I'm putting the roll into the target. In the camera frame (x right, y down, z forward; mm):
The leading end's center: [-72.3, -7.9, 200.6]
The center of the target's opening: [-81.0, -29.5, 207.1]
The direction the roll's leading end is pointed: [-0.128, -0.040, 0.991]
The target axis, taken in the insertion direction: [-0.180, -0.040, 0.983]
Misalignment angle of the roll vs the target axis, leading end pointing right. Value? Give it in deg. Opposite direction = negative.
3
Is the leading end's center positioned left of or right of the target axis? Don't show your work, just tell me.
right
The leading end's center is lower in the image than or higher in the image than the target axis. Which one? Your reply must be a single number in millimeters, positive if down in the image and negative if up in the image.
21
